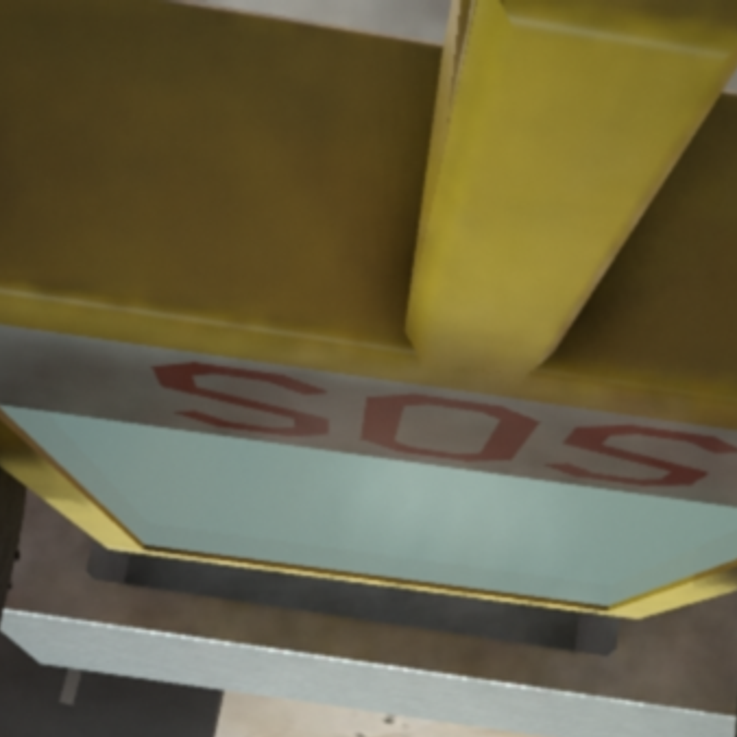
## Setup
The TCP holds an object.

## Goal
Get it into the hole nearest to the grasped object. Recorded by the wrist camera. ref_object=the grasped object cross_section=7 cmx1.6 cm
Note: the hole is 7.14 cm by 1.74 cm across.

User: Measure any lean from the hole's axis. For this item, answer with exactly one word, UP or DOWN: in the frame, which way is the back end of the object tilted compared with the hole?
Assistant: DOWN
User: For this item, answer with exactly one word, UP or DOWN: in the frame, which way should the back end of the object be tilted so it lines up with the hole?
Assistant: UP
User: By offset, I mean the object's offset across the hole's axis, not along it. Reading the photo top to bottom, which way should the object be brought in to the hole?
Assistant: Toward the bottom
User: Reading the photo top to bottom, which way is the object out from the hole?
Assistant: Toward the top
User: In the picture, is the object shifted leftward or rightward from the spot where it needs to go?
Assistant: It's shifted rightward.
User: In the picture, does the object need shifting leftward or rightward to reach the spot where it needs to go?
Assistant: It needs shifting leftward.
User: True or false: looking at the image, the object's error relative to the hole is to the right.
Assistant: True
